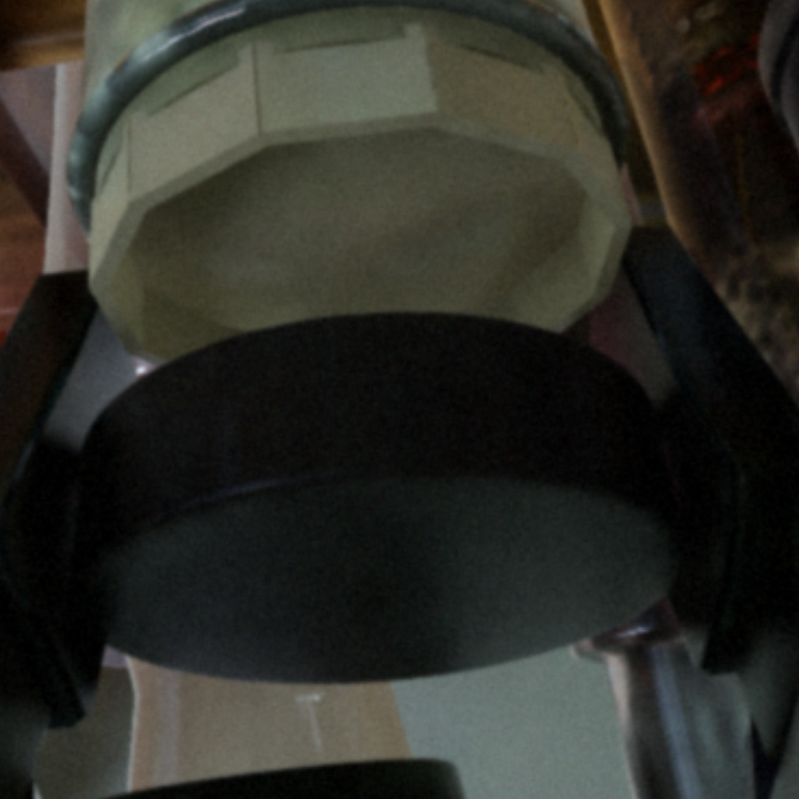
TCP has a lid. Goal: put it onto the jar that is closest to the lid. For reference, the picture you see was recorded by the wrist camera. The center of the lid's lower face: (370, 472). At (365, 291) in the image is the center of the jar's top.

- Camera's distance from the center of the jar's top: 8.0 cm
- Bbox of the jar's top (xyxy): [98, 117, 627, 401]
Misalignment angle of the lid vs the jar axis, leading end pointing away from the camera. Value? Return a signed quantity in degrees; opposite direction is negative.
5.6
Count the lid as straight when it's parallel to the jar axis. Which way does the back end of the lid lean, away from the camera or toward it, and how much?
Toward the camera, 5.6 degrees.
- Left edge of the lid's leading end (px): (91, 497)
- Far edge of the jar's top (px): (376, 399)
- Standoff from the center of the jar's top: 11 mm
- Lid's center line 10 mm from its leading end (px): (379, 582)
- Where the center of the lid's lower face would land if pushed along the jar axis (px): (358, 362)
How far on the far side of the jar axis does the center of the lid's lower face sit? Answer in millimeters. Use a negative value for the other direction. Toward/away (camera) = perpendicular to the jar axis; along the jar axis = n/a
13
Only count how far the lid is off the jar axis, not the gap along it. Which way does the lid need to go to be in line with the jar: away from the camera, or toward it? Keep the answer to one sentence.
It needs to go toward the camera.
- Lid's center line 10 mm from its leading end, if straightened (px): (383, 584)
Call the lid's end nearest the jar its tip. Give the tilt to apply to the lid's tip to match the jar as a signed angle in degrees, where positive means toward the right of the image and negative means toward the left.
-2.1°
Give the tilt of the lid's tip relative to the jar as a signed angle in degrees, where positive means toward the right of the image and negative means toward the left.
+2.1°
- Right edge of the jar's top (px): (627, 260)
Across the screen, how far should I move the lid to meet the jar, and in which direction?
1 mm to the right
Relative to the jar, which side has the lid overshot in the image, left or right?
Left
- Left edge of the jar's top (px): (101, 323)
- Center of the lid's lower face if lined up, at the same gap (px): (380, 413)
